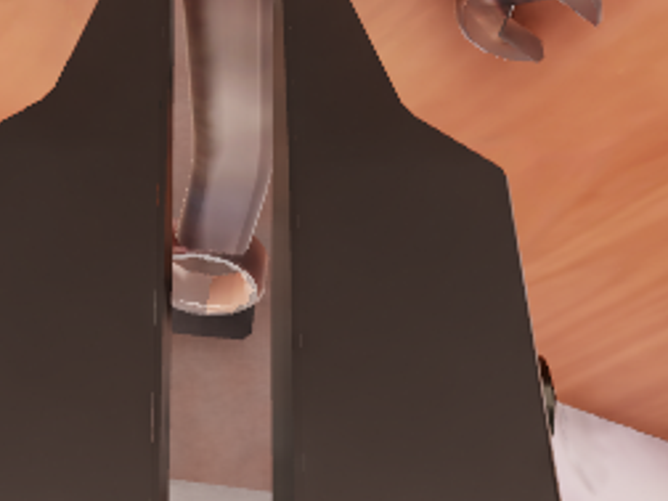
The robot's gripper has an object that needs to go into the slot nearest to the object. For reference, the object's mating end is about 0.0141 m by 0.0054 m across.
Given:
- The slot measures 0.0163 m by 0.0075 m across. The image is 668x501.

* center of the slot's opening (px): (190, 308)
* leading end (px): (205, 299)
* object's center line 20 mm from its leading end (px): (200, 204)
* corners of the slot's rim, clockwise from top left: (133, 275), (257, 289), (250, 342), (122, 327)
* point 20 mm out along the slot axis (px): (183, 223)
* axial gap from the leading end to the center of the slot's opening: 10.9 mm
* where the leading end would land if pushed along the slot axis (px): (208, 341)
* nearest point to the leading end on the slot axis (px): (187, 264)

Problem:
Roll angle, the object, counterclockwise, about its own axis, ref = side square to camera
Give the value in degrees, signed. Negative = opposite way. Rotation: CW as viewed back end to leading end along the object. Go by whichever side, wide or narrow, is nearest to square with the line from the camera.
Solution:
-11

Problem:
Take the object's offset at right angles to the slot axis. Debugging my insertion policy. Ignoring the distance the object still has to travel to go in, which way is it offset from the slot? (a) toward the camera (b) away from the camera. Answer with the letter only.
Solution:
a
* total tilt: 0 degrees
